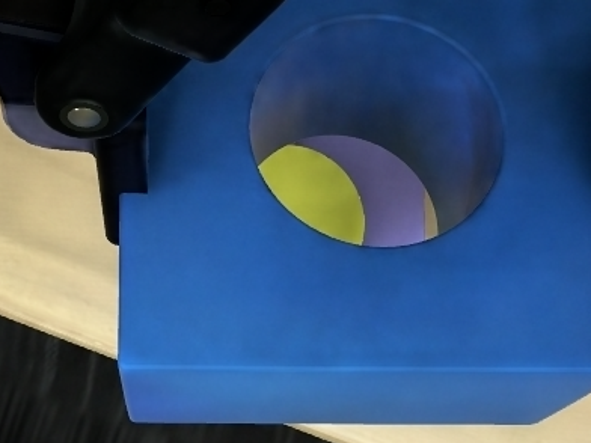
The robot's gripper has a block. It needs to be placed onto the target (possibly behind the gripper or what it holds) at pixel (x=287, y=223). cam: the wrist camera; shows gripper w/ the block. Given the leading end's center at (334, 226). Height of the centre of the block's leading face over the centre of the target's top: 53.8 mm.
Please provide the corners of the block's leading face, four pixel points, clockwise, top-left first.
(136, 45), (516, 51), (552, 426), (128, 423)

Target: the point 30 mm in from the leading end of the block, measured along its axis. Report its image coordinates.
(365, 152)

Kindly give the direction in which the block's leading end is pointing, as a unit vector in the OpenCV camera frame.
[-0.03, 0.25, 0.97]

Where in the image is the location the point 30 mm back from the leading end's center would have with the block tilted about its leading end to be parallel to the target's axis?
(341, 217)

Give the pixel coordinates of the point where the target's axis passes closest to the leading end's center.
(284, 208)

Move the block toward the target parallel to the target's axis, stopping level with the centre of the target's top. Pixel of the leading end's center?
(325, 236)

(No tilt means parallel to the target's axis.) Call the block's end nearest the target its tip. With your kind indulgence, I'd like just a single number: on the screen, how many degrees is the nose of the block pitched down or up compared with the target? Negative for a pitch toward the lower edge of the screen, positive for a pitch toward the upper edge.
-20°

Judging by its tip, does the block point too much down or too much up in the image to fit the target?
down

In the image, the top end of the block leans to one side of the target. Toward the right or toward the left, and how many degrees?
Toward the right, 7°

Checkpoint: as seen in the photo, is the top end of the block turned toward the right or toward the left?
right

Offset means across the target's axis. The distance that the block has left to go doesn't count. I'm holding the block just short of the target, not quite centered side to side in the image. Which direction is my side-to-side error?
Rightward.

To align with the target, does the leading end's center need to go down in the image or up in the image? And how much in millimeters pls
up, 3.4 mm

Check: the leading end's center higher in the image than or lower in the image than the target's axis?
lower
